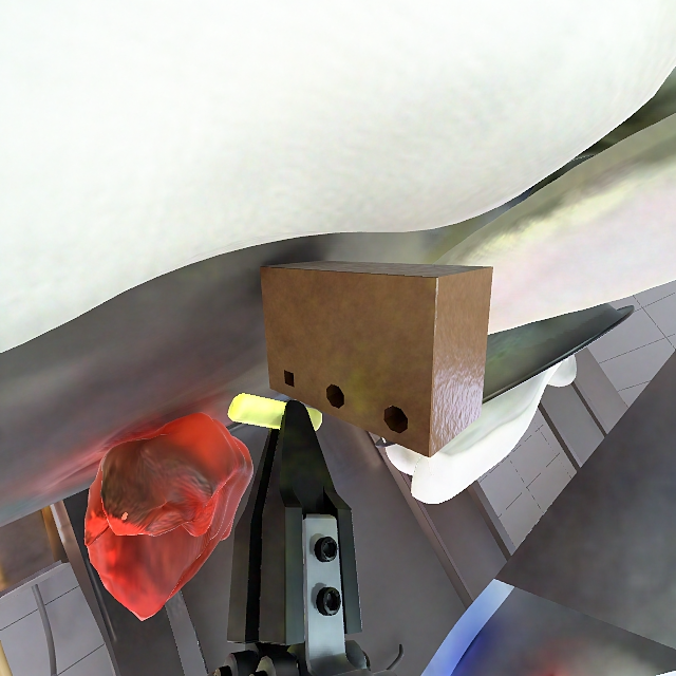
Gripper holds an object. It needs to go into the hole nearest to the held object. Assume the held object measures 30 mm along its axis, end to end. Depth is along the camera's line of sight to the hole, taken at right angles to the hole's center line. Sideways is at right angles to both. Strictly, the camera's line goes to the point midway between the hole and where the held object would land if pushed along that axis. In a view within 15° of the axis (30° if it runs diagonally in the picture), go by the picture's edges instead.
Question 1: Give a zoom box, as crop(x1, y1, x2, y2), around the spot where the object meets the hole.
crop(200, 330, 380, 510)
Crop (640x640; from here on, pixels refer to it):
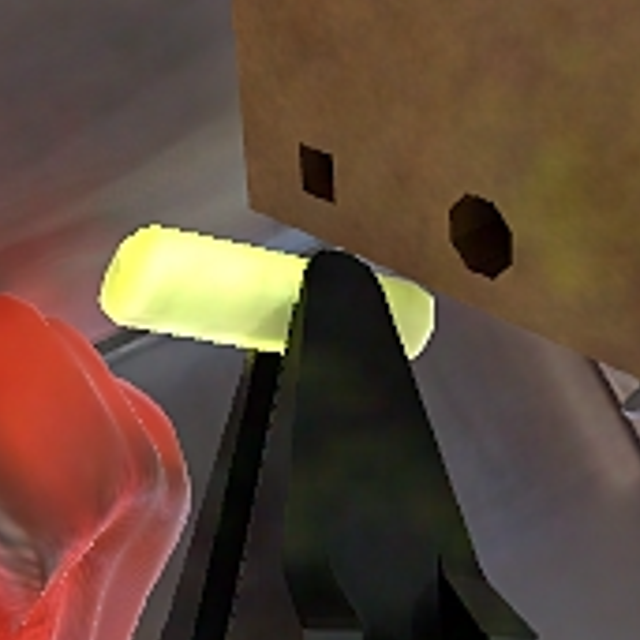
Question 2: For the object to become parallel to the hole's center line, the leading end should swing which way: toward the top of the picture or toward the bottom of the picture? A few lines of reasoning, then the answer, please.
Leading end at (416, 325)
20 mm back along its center line: (225, 287)
If it were straight, that would be at (246, 411)
The difference has a component of 120.7 px toward the top of the picture
At about 11.56 px/mm, that's 120.7 / 11.56 = 10.4 mm
Its tail end leans asin(10.4 / 20) = 31° that way, so its leading end points toward the bottom of the picture
Answer: up
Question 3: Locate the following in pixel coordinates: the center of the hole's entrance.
(480, 236)
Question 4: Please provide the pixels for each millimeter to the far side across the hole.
6.3
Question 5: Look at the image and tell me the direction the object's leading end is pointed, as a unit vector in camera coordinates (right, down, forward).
[0.82, 0.28, 0.50]
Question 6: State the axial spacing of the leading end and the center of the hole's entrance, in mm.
11.4
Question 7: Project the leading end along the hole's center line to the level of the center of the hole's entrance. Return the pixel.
(498, 284)
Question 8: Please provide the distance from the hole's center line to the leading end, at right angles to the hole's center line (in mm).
5.3
